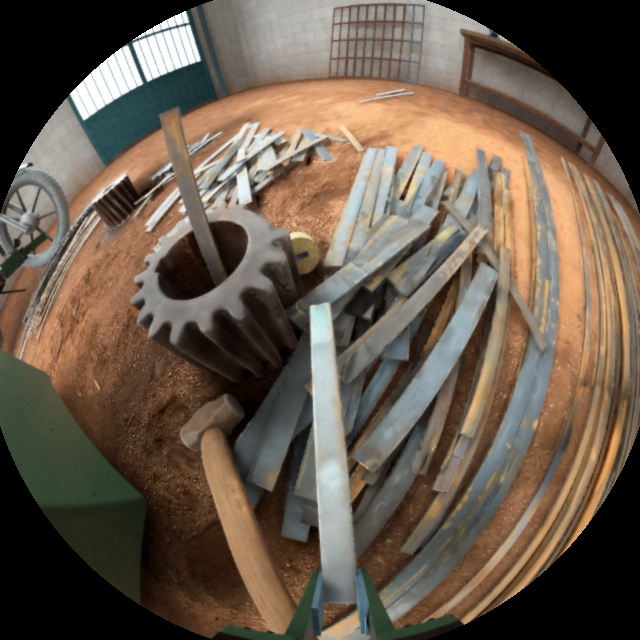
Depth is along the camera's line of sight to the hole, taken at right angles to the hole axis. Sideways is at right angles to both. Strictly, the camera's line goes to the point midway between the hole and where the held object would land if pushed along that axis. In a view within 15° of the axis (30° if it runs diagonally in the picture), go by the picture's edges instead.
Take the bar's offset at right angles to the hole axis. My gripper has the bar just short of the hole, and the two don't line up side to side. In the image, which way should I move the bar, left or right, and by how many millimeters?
Right, 2 mm
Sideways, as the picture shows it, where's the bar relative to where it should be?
Too far left
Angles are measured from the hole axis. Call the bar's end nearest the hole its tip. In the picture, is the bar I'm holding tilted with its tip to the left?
No
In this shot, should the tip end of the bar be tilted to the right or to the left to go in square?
It should be tilted to the left.
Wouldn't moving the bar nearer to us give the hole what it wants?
Yes
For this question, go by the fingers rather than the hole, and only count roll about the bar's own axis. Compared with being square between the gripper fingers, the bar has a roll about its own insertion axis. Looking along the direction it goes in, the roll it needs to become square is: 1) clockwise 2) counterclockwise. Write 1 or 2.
1
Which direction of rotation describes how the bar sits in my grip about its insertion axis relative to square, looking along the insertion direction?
Counterclockwise
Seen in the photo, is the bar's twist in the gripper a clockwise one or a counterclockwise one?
It's a counterclockwise twist.
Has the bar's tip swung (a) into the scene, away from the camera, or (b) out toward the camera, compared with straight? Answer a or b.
b
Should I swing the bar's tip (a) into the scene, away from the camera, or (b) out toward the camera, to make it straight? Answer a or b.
a
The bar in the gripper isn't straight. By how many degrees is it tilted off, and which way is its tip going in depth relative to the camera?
8.5°, tip toward the camera
